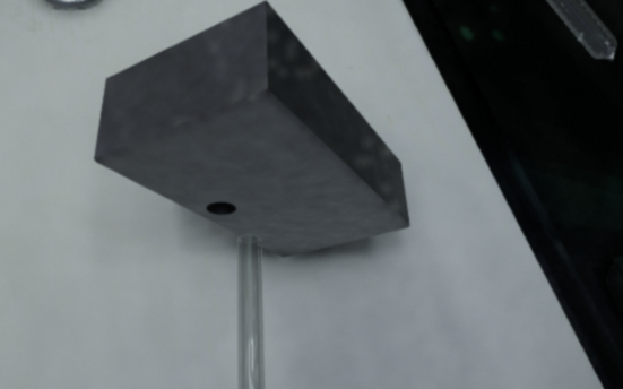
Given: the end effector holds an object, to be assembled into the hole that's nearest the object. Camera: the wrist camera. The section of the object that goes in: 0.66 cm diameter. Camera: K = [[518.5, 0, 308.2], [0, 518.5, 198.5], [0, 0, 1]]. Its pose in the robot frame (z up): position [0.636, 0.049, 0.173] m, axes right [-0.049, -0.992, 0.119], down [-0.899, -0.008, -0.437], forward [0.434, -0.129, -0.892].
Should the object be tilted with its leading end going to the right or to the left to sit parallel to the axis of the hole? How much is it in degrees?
Right, 1°
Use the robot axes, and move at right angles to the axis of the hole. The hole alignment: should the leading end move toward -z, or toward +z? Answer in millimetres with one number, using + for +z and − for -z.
2.7
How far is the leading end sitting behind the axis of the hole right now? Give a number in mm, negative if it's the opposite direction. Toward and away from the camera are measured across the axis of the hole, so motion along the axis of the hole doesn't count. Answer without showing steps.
2.6
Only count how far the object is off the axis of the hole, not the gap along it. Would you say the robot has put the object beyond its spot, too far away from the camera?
Yes
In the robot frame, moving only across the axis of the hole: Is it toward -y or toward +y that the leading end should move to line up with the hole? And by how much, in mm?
+y, 7.8 mm
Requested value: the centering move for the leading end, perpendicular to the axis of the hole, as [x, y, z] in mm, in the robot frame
[0.0, 7.8, 2.7]
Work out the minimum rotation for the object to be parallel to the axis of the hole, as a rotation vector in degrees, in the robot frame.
[0, 0, -1]
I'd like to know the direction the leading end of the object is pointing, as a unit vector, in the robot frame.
[1.00, 0.01, 0.01]
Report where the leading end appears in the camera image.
[249, 238]
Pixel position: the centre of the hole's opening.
[221, 208]
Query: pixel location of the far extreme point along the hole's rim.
[221, 214]
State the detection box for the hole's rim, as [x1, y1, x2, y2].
[206, 202, 236, 214]
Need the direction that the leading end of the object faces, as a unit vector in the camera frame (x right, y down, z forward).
[-0.06, -0.90, 0.43]
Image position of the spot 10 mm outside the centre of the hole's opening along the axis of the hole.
[220, 242]
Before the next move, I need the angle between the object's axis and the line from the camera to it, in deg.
69°
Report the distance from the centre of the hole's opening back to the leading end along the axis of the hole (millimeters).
7.8 mm
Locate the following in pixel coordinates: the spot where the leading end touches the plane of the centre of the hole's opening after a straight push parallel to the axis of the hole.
[249, 212]
